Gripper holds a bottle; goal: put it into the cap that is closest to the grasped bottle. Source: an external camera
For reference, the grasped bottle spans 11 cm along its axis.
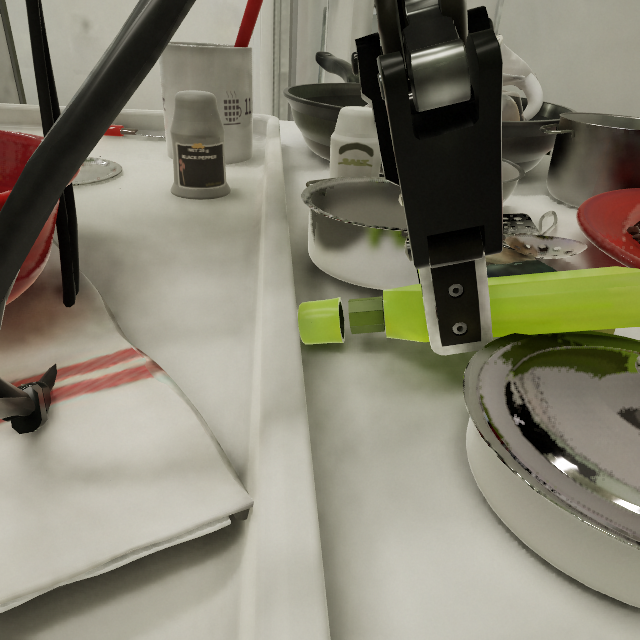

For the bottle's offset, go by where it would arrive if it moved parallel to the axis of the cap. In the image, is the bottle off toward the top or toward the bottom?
Top
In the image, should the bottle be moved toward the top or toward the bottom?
Bottom
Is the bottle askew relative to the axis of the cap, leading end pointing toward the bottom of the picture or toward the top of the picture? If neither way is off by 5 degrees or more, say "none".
none
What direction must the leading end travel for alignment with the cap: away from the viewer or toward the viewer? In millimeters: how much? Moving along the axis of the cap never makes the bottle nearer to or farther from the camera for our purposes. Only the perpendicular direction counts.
Hard to tell from this view: somewhere between 4 mm toward and 11 mm away. I'd look again from closer, or from another side.
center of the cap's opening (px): [341, 320]
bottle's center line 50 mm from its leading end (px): [475, 306]
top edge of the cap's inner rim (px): [340, 301]
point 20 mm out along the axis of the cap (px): [389, 315]
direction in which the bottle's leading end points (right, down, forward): [-0.98, 0.08, 0.16]
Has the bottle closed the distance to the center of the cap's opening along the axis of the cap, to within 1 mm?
no
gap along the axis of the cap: 4 mm
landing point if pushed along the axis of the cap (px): [340, 317]
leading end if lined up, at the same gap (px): [351, 319]
